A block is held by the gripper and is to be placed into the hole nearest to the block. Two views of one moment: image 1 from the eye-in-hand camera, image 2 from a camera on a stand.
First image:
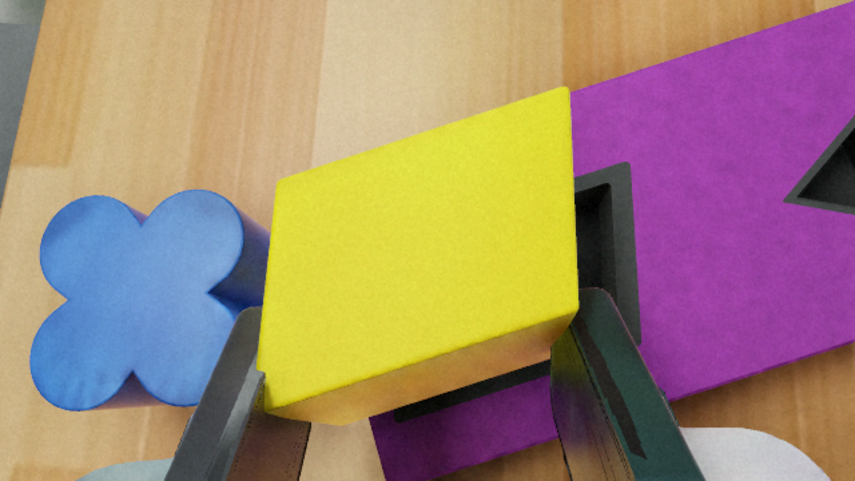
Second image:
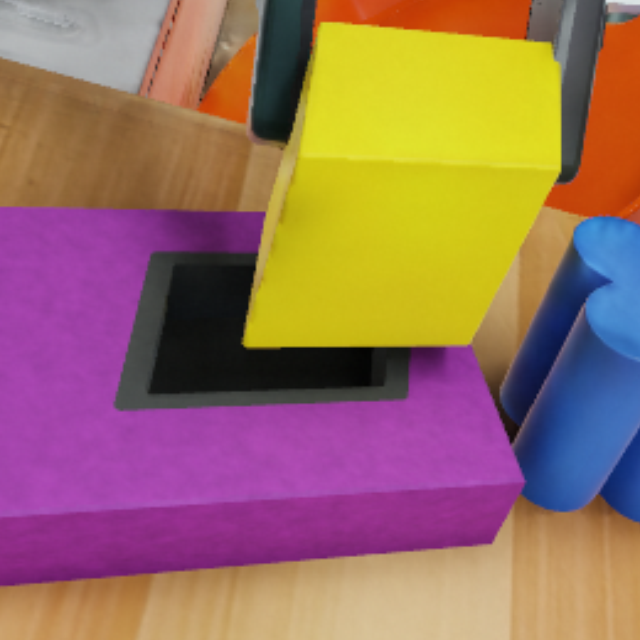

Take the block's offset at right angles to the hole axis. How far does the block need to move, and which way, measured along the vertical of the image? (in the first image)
5 mm toward the top
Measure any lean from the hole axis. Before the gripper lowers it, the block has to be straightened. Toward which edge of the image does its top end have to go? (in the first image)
Right
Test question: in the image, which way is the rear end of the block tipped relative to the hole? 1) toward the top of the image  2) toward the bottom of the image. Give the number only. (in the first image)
1
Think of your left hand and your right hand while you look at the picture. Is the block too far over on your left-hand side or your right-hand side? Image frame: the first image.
It's too far over on the left-hand side.
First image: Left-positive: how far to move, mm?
-13 mm
